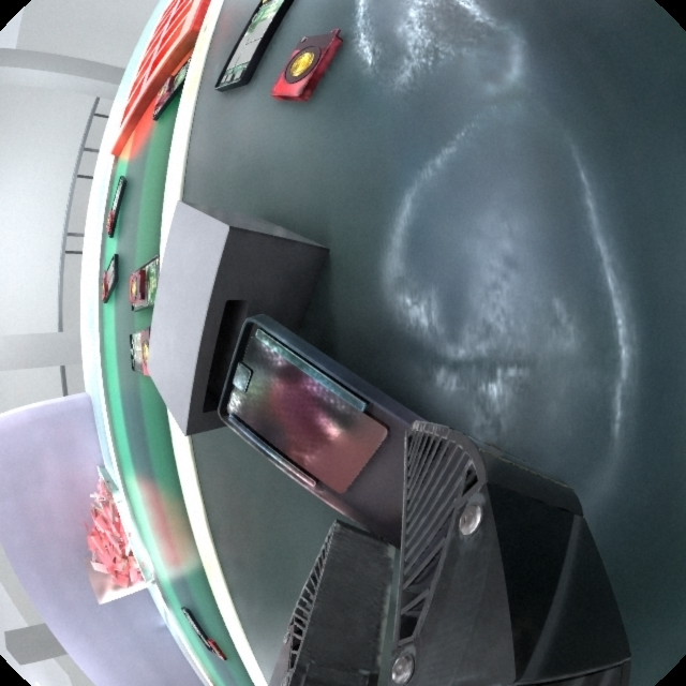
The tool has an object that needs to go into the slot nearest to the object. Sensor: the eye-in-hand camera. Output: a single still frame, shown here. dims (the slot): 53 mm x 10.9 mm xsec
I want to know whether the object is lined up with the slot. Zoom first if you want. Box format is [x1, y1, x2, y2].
[120, 270, 470, 620]
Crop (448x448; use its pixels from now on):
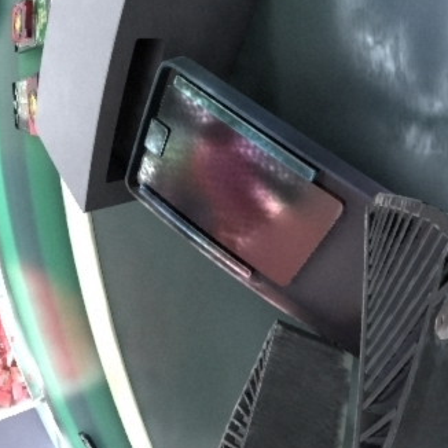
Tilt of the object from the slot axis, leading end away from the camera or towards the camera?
towards
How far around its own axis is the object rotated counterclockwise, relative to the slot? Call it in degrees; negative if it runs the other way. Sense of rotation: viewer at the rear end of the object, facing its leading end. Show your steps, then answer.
Across its leading end, its midline runs from (131, 178) to (169, 56)
Matched to the slot, that would run from (129, 179) to (171, 55)
So it's rolled about 2° counterclockwise
So: 2
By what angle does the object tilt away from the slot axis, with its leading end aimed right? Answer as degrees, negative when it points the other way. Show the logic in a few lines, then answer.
Leading end at (147, 123)
50 mm back along its center line: (281, 225)
If it were straight, that would be at (257, 235)
The difference has a component of 26.5 px right
At about 3.88 px/mm, that's 26.5 / 3.88 = 6.8 mm
Its rear end leans asin(6.8 / 50) = 8° that way, so its leading end points left
So: -8
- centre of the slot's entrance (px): (132, 116)
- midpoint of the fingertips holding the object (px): (359, 278)
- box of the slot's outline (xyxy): [105, 37, 167, 183]
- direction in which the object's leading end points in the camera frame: [-0.81, -0.53, 0.24]
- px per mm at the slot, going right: 3.1
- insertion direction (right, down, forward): [-0.70, -0.50, 0.51]
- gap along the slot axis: 6.8 mm
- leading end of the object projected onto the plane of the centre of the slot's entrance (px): (136, 111)
